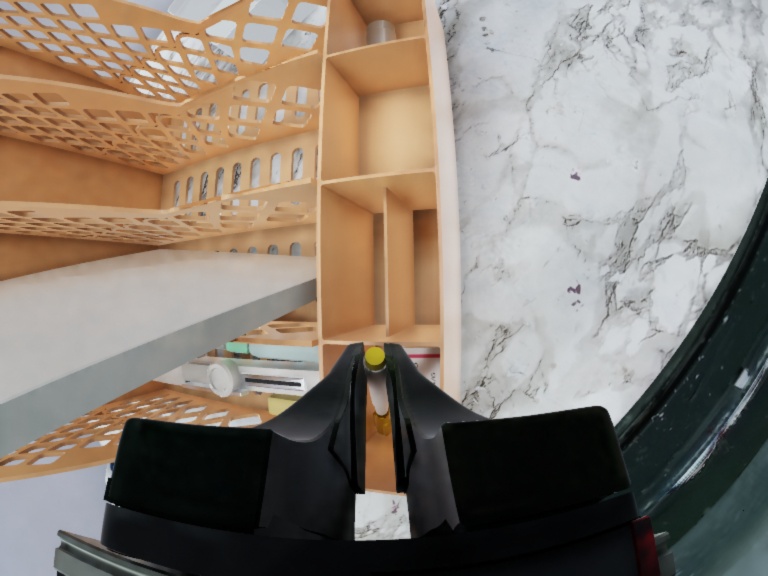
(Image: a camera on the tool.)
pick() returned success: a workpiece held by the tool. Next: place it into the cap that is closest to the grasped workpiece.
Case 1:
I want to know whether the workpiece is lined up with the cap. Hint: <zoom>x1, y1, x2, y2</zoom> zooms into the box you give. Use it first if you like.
<zoom>330, 350, 430, 450</zoom>
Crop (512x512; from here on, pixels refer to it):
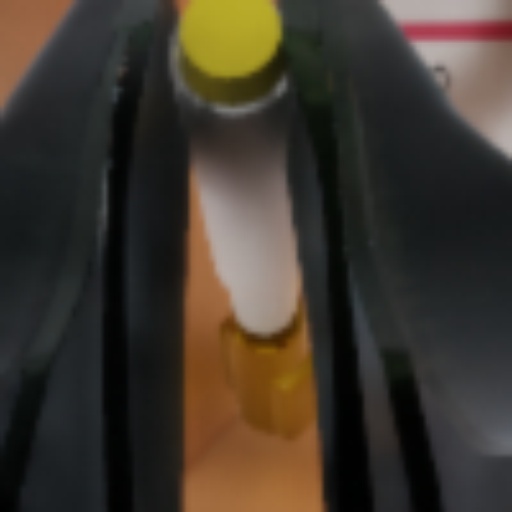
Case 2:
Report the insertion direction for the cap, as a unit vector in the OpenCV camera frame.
[0.03, 0.70, 0.71]
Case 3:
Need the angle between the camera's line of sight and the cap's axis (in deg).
25°
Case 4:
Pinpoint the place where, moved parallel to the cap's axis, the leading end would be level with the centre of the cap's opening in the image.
(267, 339)
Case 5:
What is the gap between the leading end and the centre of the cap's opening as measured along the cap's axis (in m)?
0.0103 m
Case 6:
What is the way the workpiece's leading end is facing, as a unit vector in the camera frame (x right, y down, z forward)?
[0.02, 0.51, 0.86]
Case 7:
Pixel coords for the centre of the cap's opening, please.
(266, 318)
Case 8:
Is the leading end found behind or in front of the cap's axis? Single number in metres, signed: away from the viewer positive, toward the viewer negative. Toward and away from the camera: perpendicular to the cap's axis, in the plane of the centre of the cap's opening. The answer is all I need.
-0.0030
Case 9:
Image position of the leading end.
(264, 305)
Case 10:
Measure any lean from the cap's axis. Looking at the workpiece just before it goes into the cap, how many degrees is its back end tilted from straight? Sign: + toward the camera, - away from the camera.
+14°
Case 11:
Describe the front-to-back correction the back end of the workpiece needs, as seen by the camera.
Leaning away from the camera
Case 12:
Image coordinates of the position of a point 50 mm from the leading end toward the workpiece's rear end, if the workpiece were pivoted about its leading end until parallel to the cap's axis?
(246, 91)
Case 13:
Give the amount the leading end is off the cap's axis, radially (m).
0.0030 m
